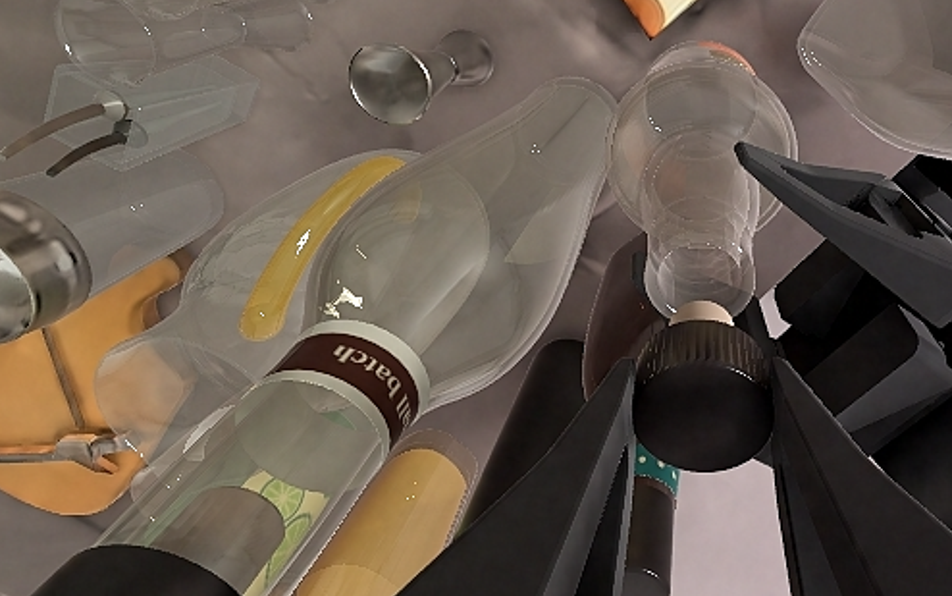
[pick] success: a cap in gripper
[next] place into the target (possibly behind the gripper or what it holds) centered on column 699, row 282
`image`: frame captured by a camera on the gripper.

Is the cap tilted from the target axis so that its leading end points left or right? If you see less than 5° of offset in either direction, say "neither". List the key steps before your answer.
Leading end at x=701, y=324
20 mm back along its center line: x=702, y=391
If it were straight, that would be at x=701, y=389
The difference has a component of 0.8 px right
At about 4.93 px/mm, that's 0.8 / 4.93 = 0.2 mm
Its back end leans asin(0.2 / 20) = 1° that way, so its leading end points left
=> neither
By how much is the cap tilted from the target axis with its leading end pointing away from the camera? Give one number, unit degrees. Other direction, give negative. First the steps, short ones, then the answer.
If it were straight, the cap would be seen about 38° from end-on
It's seen about 39° from end-on
Its back end leans 39 - 38 = 1° farther from the camera, so its leading end points closer to the camera
=> -1
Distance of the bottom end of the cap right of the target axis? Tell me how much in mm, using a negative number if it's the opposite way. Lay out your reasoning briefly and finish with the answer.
Leading end at x=701, y=324, target at x=699, y=282
Gap along the axis ≈ 14.7 mm
Pushed straight in, it lands at x=701, y=288
Its miss has a component of 1.6 px right
Scale that way ≈ 3.72 px/mm
Offset = 1.6 / 3.72 = 0.4 mm
=> 0.4
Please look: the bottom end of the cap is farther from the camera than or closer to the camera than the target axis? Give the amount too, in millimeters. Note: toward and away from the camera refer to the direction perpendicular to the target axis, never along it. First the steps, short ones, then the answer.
Leading end at x=701, y=324, target at x=699, y=282
Gap along the axis ≈ 14.7 mm
Pushed straight in, it lands at x=701, y=288
Its miss has a component of 6.6 px farther from the camera
Scale that way ≈ 3.19 px/mm
Offset = 6.6 / 3.19 = 2.1 mm
=> Farther, 2.1 mm
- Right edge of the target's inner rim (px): x=742, y=282
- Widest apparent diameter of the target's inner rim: 85 px
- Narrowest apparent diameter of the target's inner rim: 73 px
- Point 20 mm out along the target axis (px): x=699, y=332
